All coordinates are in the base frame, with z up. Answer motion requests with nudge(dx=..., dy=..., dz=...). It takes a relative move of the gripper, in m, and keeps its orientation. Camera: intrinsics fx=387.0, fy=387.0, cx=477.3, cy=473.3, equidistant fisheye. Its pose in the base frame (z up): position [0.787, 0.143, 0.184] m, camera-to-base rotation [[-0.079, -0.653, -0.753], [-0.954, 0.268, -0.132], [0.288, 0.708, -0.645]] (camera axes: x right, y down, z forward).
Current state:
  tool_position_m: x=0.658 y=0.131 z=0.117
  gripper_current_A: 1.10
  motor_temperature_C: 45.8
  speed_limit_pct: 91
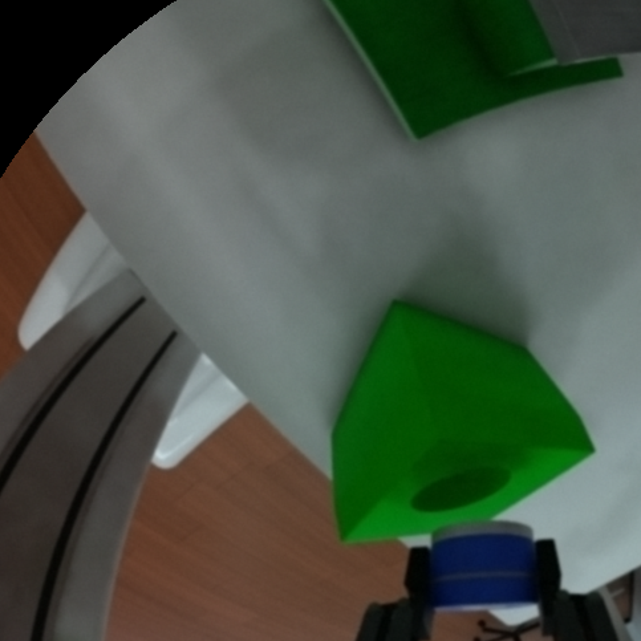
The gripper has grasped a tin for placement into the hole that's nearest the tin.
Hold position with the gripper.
nudge(dx=0.000, dy=0.000, dz=0.000)
